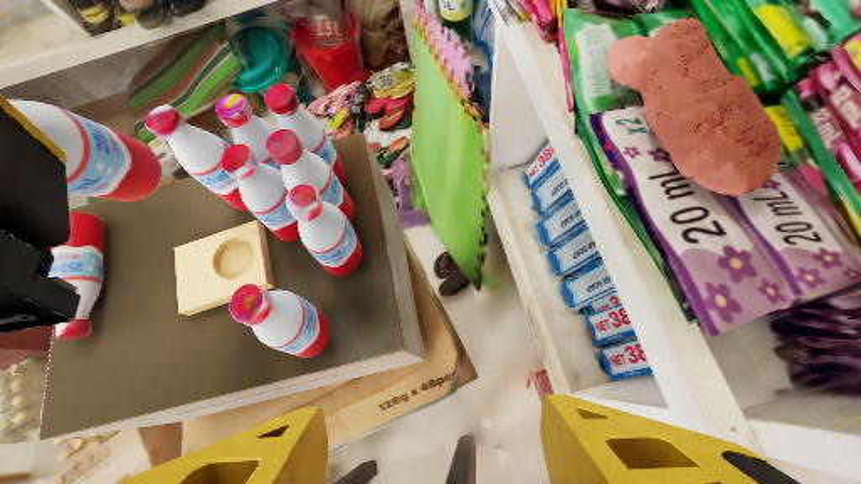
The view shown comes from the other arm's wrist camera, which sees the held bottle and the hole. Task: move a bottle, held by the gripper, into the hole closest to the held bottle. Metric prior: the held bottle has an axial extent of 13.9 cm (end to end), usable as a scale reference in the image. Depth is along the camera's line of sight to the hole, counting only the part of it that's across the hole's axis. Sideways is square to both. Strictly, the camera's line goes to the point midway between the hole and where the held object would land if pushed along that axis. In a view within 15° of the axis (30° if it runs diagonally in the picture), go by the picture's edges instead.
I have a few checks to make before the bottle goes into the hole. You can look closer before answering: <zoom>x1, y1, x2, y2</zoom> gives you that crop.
<zoom>0, 0, 410, 410</zoom>
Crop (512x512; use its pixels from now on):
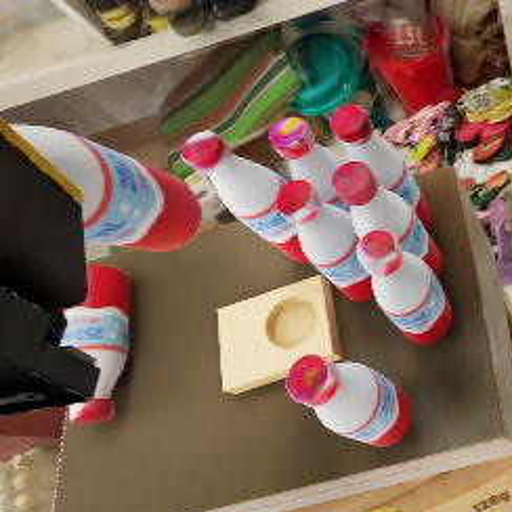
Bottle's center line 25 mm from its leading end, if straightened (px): (123, 189)
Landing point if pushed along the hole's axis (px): (300, 296)
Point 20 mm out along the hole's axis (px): (276, 314)
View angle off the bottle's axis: 28 degrees
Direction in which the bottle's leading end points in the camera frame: [-0.19, -0.02, 0.98]
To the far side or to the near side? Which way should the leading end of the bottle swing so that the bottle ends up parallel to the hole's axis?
Near side
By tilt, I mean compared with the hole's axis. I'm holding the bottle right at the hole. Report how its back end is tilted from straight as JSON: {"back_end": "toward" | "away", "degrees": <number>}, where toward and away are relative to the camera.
{"back_end": "toward", "degrees": 25}
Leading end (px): (162, 213)
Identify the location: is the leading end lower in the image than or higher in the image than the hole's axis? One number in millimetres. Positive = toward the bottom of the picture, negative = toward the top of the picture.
-22.6
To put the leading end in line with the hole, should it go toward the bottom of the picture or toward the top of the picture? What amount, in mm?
Down, 22.6 mm
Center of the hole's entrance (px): (290, 321)
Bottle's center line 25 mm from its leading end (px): (135, 205)
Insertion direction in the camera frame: [0.11, 0.34, 0.93]
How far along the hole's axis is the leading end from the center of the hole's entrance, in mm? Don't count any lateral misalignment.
Hard to tell at this size: roughly 127 to 174 mm. A closer look would settle it.
